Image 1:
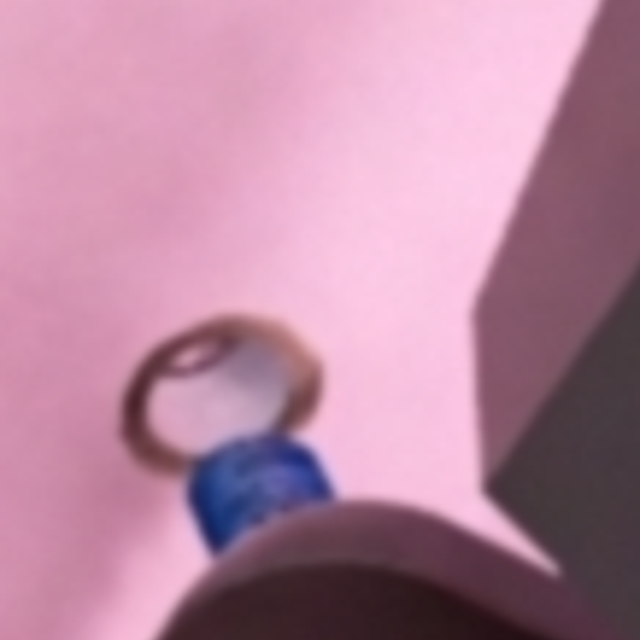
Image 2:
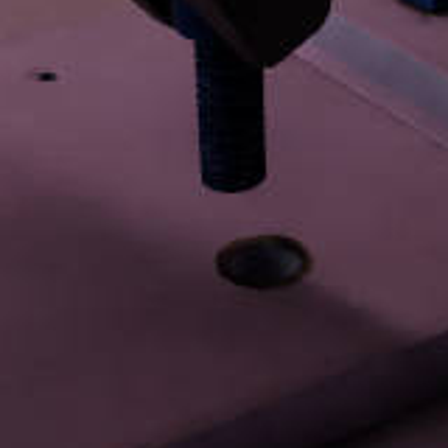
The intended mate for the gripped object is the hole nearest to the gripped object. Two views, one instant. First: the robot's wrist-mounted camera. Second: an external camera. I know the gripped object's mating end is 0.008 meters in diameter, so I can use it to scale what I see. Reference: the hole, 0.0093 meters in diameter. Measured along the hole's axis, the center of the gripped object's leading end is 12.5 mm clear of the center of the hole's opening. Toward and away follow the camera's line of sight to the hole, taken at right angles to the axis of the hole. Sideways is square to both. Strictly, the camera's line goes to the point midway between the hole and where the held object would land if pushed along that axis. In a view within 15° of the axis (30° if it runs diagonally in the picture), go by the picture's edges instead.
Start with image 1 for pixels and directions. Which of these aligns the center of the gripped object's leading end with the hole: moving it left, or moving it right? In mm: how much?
0.4 mm right

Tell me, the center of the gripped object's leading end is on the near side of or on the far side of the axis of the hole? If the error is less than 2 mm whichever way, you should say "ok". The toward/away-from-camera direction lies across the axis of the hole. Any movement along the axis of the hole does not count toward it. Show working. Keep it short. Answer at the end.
Image 1: leading end at (253, 484), hole at (221, 399)
Image 2: leading end at (233, 176), hole at (264, 261)
Let g be the gap along the axis, d the offset away from image 1's camera, and s the offset to the right in image 1
s ≈ -0.4 mm
In image 1 it looks 5.3 mm out along the axis: 0.64 g + 0.77 d = 5.3
In image 2 it looks -3.6 mm across the axis (right is positive): 1.0 d - 0.04 s = -3.6
Solving: g = 12.6 mm, d = -3.6 mm
=> Near side

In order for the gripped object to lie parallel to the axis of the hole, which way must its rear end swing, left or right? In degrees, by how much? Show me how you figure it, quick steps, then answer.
Leading end at (253, 484)
10 mm back along its center line: (301, 589)
If it were straight, that would be at (303, 590)
The difference has a component of 1.6 px left
At about 17.81 px/mm, that's 1.6 / 17.81 = 0.1 mm
Its rear end leans asin(0.1 / 10) = 1° that way, so its leading end points right
=> 1 degree right
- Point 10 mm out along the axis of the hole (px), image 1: (267, 497)
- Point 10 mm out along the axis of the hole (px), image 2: (263, 192)
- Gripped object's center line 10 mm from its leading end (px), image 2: (230, 103)
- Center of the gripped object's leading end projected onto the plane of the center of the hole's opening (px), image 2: (235, 264)
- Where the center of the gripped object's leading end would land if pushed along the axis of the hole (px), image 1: (195, 361)
